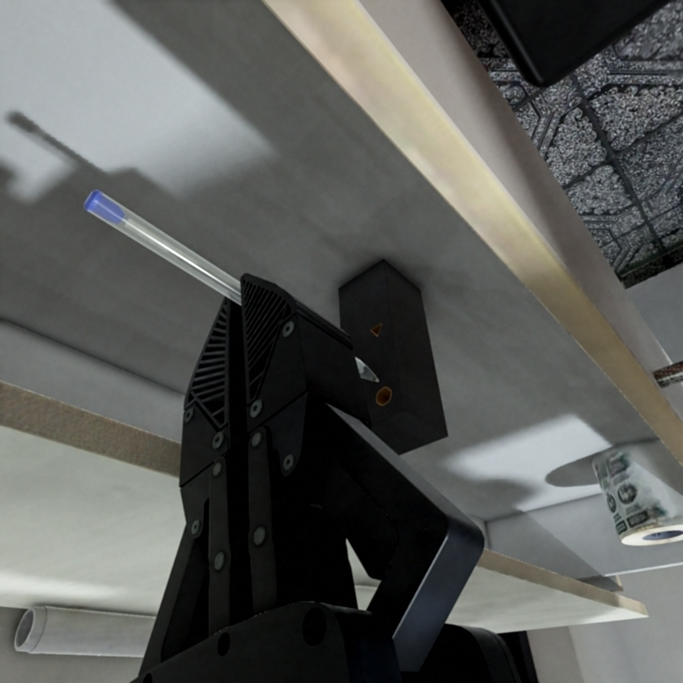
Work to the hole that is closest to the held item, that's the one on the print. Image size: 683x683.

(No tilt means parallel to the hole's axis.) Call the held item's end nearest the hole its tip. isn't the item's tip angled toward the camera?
yes
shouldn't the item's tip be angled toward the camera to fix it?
no
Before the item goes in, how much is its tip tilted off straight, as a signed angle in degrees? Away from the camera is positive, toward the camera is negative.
-2°
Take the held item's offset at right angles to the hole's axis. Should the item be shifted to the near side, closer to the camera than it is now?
No
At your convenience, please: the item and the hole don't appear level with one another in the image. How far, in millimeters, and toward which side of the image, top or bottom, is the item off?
Toward the top, 5.1 mm
